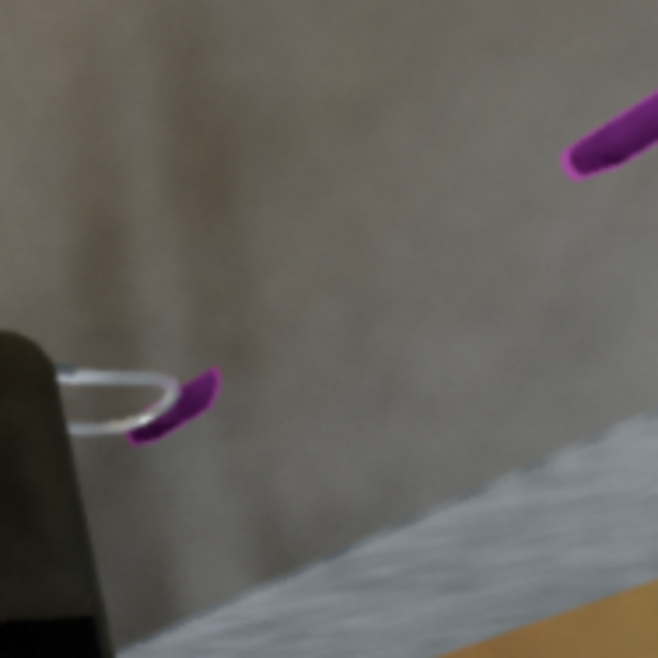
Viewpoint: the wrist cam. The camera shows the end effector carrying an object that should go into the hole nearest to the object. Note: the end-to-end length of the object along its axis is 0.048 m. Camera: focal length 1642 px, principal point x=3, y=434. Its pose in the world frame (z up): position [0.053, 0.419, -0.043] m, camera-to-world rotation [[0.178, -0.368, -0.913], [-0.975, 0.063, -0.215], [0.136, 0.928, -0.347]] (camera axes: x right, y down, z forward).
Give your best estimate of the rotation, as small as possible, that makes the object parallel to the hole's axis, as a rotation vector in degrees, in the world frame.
[-3, 1, 0]
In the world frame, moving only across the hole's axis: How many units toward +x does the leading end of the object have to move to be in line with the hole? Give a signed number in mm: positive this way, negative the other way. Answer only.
-1
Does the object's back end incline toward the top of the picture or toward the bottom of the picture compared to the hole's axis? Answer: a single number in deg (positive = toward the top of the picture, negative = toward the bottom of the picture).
-3
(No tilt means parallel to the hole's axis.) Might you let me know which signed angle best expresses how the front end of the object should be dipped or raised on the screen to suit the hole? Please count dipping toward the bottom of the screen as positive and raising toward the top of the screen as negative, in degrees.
+3°
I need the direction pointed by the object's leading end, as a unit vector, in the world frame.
[-0.38, -0.92, -0.06]
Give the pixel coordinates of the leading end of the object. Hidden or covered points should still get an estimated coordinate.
x=168, y=406
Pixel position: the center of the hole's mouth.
x=172, y=411
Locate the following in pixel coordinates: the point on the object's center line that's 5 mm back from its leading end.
x=121, y=404
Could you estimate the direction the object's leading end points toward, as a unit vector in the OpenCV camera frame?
[0.83, 0.02, 0.56]
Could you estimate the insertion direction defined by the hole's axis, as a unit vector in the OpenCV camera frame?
[0.83, 0.08, 0.55]
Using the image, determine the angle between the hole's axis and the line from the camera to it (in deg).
51°
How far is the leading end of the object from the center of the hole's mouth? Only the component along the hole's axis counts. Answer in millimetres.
1 mm
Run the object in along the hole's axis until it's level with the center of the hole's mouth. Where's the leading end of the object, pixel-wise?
x=176, y=407
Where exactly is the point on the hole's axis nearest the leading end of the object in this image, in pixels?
x=165, y=410
